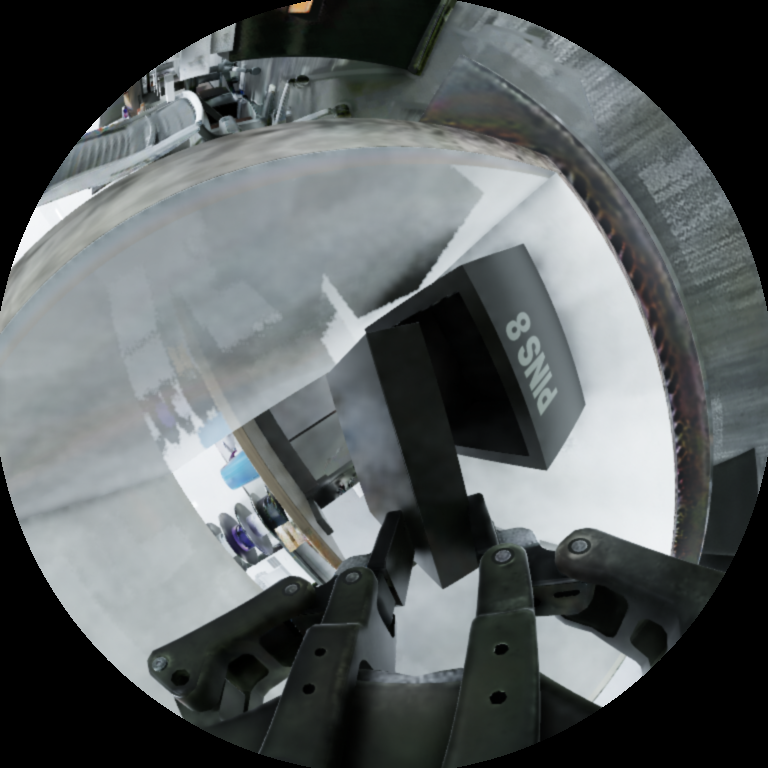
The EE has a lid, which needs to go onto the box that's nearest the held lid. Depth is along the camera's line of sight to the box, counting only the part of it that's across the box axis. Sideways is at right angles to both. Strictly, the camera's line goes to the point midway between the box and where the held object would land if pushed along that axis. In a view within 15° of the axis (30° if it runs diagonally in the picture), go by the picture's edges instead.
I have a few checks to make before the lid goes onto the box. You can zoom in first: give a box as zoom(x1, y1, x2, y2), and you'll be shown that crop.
zoom(200, 250, 660, 710)
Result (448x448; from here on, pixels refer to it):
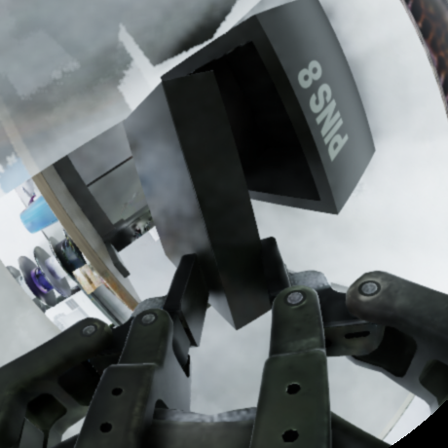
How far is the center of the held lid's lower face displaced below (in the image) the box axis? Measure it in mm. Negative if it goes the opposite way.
10.4
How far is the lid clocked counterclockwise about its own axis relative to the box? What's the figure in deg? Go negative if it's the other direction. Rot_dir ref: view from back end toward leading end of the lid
3
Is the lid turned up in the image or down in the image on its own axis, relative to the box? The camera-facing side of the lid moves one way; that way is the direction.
up
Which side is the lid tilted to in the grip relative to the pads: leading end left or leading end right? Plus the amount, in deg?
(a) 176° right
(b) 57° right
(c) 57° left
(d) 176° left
b
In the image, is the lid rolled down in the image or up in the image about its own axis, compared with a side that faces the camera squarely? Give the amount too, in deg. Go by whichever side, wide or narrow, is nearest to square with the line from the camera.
down, 15°
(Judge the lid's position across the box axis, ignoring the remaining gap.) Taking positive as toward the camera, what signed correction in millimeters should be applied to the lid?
+8.7 mm
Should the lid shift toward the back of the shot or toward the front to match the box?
Toward the front
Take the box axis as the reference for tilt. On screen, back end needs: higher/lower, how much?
Lower, 16°
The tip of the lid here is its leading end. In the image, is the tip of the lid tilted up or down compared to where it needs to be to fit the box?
down
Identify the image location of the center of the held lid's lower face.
x=196, y=191
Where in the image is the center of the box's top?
x=237, y=134
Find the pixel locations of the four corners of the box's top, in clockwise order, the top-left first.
x=160, y=77, x=254, y=14, x=338, y=215, x=225, y=194
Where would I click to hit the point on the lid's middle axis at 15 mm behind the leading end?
x=170, y=201
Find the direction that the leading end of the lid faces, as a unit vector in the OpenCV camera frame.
[0.90, -0.27, 0.35]
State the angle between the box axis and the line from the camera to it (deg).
56°
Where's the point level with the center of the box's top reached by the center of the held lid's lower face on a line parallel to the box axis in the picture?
x=242, y=154
